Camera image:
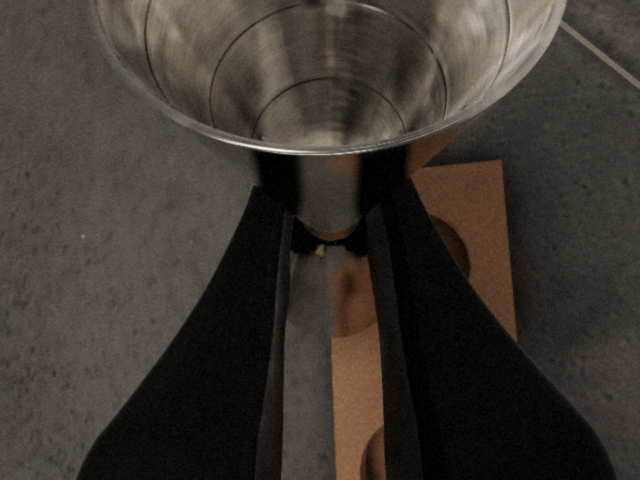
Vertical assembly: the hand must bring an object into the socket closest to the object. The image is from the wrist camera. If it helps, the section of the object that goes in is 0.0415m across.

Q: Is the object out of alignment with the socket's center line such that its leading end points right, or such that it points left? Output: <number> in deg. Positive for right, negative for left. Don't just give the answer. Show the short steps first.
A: Leading end at [332, 273]
50 mm back along its center line: [330, 209]
If it were straight, that would be at [278, 263]
The difference has a component of 48.1 px right
At about 4.31 px/mm, that's 48.1 / 4.31 = 11.2 mm
Its back end leans asin(11.2 / 50) = 13° that way, so its leading end points left
Answer: -13
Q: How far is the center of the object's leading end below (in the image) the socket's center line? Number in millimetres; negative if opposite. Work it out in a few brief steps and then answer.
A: Leading end at [332, 273], socket at [408, 264]
Gap along the axis ≈ 33.9 mm
Pushed straight in, it lands at [353, 277]
Its miss has a component of 11.6 px toward the bottom of the picture
Scale that way ≈ 2.59 px/mm
Offset = 11.6 / 2.59 = 4.5 mm
Answer: 4.5
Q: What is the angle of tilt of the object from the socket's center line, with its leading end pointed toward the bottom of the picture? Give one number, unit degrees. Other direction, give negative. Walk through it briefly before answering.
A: Leading end at [332, 273]
50 mm back along its center line: [330, 209]
If it were straight, that would be at [278, 263]
The difference has a component of 53.4 px toward the top of the picture
At about 4.47 px/mm, that's 53.4 / 4.47 = 11.9 mm
Its back end leans asin(11.9 / 50) = 14° that way, so its leading end points toward the bottom of the picture
Answer: 14
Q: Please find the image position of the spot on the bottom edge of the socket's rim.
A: [410, 325]
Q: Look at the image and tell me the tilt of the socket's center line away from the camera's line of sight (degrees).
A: 6
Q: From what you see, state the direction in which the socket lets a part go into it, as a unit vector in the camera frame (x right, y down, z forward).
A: [0.26, 0.11, 0.96]
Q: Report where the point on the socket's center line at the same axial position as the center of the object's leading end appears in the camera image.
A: [399, 258]
